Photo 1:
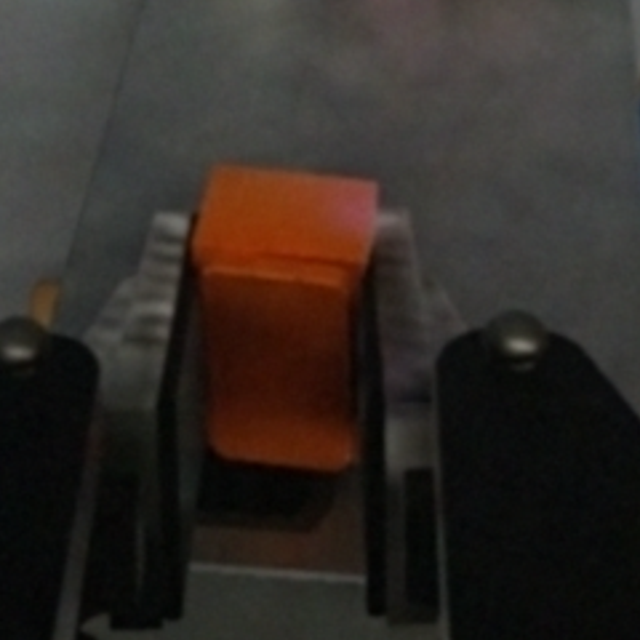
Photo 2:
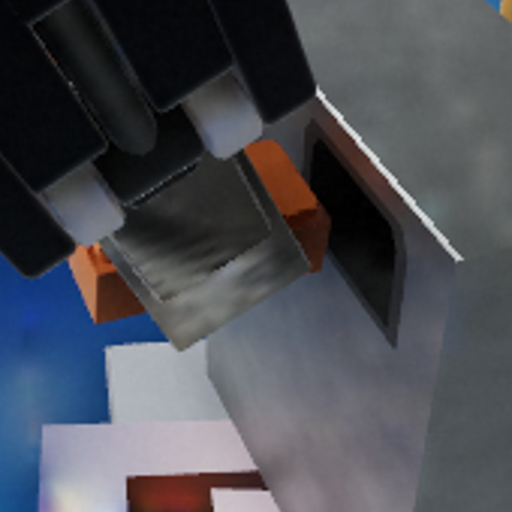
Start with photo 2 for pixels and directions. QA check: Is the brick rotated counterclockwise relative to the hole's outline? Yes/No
No
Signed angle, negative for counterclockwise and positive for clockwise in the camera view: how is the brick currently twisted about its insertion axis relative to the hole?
3°
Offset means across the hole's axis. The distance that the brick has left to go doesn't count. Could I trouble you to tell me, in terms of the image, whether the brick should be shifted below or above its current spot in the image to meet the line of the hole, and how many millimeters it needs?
Below, 5.1 mm
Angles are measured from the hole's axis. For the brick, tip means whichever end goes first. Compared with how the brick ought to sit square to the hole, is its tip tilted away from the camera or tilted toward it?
Away from the camera
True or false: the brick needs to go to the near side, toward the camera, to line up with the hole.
True
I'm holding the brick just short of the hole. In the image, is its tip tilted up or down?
Down
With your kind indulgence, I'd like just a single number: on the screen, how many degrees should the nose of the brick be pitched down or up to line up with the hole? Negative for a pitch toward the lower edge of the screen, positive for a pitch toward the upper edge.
+3°
